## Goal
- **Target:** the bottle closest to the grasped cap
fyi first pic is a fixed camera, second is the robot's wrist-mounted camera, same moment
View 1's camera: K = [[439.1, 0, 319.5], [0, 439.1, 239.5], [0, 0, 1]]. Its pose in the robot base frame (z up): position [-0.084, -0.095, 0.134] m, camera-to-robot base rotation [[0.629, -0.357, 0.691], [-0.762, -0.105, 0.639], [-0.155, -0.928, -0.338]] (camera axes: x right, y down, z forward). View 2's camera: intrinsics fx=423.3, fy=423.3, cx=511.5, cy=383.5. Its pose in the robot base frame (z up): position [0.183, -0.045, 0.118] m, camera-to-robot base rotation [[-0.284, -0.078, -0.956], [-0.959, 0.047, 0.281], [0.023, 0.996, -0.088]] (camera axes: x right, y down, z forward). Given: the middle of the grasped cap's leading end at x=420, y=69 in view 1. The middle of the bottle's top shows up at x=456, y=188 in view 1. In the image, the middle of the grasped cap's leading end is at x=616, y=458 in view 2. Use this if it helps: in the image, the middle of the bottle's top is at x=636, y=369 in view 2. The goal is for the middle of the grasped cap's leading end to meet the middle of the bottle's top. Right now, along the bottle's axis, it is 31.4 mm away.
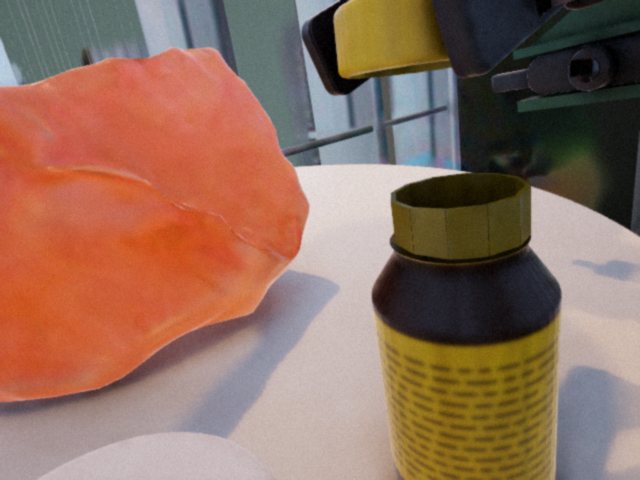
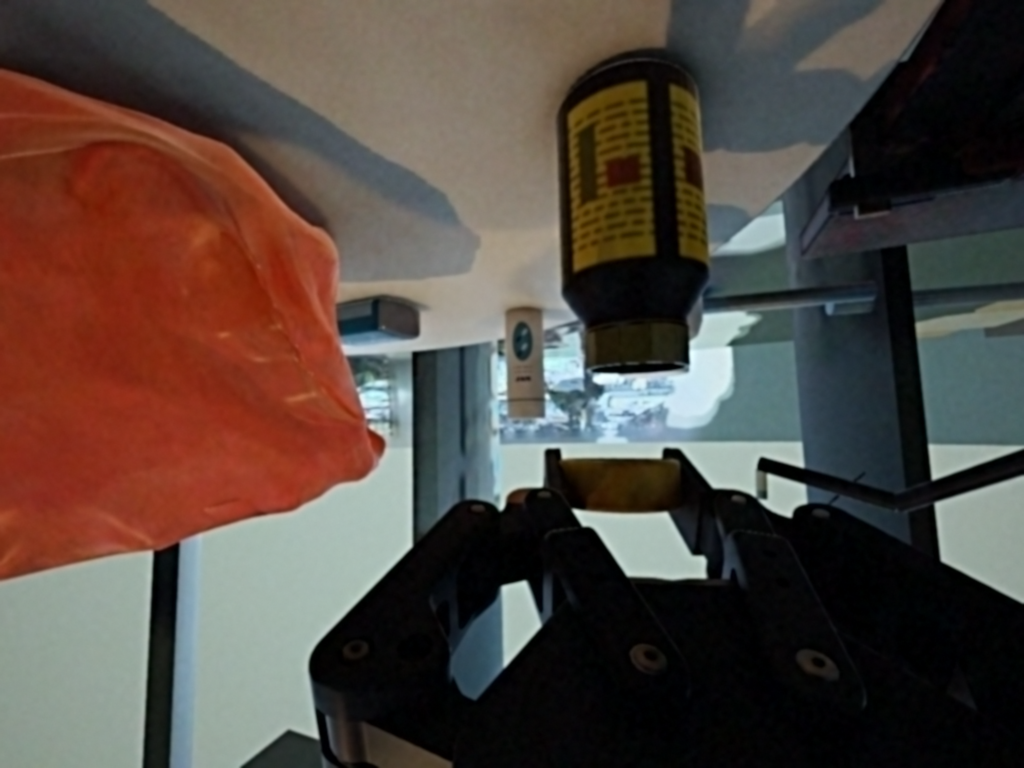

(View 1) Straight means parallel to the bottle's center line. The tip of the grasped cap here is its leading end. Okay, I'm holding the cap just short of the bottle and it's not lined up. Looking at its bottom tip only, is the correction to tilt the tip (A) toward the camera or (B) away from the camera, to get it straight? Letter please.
B
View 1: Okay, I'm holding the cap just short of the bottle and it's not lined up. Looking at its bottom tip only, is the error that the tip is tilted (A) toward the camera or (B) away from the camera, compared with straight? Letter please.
A
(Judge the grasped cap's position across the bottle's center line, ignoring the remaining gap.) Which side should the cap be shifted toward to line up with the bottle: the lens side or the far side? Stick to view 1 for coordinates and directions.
the lens side
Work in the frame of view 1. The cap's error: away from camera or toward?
Away from the camera.
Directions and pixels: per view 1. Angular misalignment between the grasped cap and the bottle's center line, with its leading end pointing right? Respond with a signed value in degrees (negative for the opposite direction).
-1
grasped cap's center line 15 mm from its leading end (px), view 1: x=416, y=5
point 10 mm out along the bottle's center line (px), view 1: x=454, y=151
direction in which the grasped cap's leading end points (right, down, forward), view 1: [0.13, 0.95, 0.28]
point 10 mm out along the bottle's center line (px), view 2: x=637, y=397
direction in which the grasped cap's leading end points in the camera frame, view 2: [0.01, -0.99, 0.15]
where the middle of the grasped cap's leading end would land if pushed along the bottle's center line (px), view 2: x=612, y=370
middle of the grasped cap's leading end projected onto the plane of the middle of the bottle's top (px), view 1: x=429, y=187
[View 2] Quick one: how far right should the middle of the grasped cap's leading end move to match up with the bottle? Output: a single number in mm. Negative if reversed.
8.3
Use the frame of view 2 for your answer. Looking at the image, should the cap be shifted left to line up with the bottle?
No
